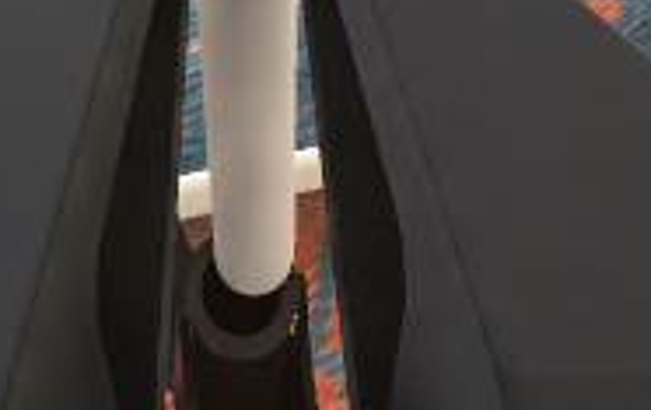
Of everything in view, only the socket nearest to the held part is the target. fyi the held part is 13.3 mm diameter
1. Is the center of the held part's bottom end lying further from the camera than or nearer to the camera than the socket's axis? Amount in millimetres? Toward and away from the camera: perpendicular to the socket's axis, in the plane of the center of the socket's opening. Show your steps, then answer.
Lower end at [254, 249], socket at [241, 288]
Gap along the axis ≈ 3.0 mm
Pushed straight in, it lands at [253, 258]
Its miss has a component of 31.0 px further from the camera
Scale that way ≈ 6.73 px/mm
Offset = 31.0 / 6.73 = 4.6 mm
=> 4.6 mm further

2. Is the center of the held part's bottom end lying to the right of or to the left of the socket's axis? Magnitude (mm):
1.0 mm right

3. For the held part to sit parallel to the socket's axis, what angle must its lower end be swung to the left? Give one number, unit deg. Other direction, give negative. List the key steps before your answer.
Lower end at [254, 249]
50 mm back along its center line: [248, 61]
If it were straight, that would be at [287, 65]
The difference has a component of 38.6 px to the left
At about 7.05 px/mm, that's 38.6 / 7.05 = 5.5 mm
Its tail end leans asin(5.5 / 50) = 6° that way, so its lower end points to the right
=> 6
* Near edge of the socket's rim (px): [233, 336]
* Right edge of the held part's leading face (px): [293, 256]
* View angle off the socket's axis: 24°
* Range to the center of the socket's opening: 18.9 cm
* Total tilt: 6°
